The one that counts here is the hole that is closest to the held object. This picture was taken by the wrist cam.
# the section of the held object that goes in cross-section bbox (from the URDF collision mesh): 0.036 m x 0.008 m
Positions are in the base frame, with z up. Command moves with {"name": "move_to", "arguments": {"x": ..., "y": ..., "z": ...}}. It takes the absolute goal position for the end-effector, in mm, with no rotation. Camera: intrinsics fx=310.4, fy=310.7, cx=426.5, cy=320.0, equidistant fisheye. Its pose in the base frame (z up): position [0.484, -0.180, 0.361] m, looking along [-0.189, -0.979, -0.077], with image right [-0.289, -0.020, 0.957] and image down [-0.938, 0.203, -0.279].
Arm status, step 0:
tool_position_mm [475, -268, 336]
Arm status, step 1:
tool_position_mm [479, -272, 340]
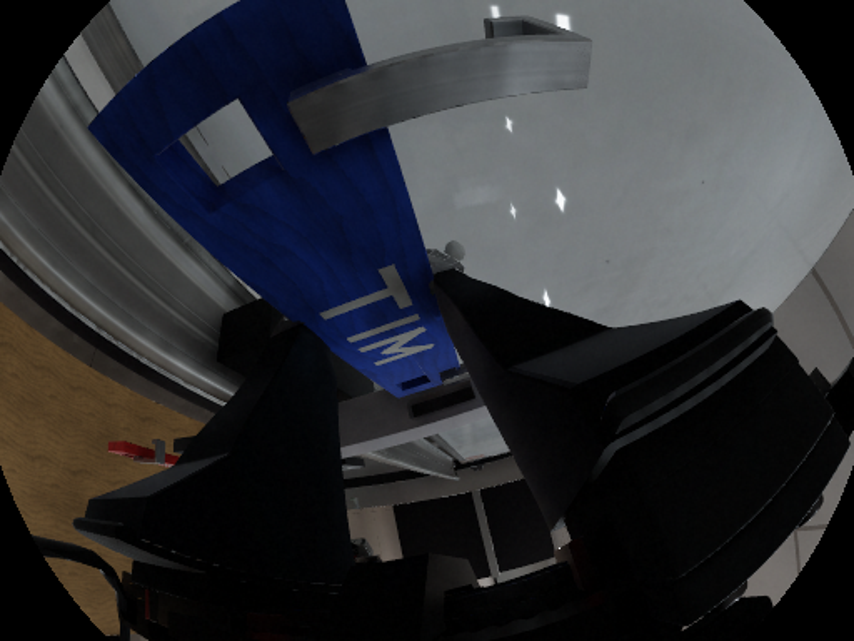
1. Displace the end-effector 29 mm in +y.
{"name": "move_to", "arguments": {"x": 479, "y": -243, "z": 340}}

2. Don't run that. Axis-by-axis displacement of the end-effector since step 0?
[4, -4, 4]

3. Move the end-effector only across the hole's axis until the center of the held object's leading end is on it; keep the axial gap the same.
{"name": "move_to", "arguments": {"x": 475, "y": -268, "z": 342}}
